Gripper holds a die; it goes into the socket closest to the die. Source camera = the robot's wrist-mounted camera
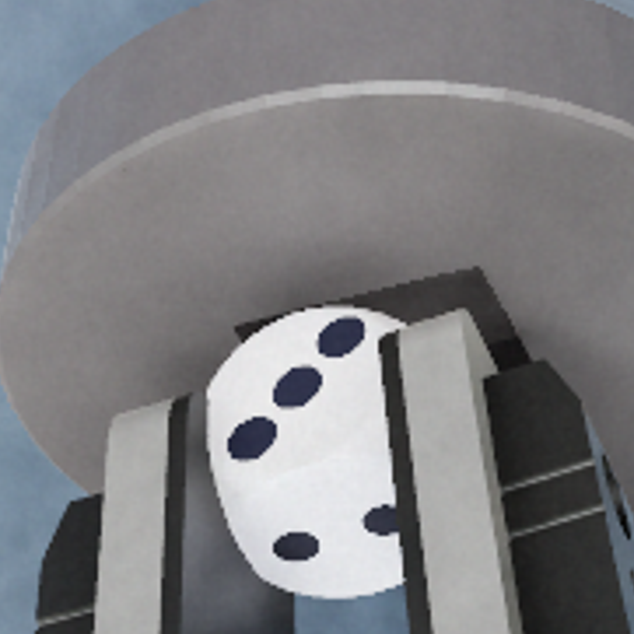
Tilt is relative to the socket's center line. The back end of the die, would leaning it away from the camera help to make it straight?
Yes

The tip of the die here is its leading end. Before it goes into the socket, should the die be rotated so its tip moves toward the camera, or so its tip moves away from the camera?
It should be rotated so its tip moves toward the camera.

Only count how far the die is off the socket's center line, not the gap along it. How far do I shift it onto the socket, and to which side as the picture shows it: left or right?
5.7 mm to the right

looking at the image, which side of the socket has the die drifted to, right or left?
left

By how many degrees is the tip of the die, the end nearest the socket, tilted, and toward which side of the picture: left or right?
3° to the left

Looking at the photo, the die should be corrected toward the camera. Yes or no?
No

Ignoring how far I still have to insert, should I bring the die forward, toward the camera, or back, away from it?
I should bring it back.

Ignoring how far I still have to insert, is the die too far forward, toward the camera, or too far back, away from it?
It's too far forward.
